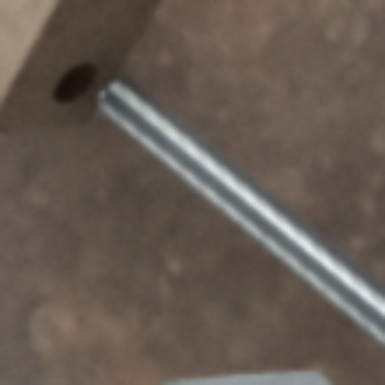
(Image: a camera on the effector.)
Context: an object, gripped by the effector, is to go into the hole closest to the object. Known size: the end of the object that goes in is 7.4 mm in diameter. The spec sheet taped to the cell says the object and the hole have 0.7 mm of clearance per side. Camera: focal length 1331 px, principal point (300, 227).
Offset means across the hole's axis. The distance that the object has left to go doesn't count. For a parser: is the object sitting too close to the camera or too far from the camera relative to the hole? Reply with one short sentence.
It is too far from the camera.
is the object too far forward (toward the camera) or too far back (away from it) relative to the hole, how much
too far back, 3.9 mm
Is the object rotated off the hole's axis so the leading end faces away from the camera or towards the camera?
towards
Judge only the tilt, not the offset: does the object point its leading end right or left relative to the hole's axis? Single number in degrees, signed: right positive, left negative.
-7
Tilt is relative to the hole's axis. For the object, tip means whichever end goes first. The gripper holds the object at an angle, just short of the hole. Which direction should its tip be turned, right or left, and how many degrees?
Right, 7 degrees
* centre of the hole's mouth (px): (75, 83)
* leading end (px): (109, 89)
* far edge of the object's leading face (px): (115, 96)
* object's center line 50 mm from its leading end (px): (336, 276)
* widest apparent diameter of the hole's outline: 53 px
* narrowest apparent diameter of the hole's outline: 26 px
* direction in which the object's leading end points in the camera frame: [-0.75, -0.61, 0.24]
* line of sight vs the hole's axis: 61°
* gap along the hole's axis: 0.0031 m
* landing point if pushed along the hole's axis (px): (98, 77)
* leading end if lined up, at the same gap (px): (86, 95)
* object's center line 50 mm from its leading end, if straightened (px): (306, 301)
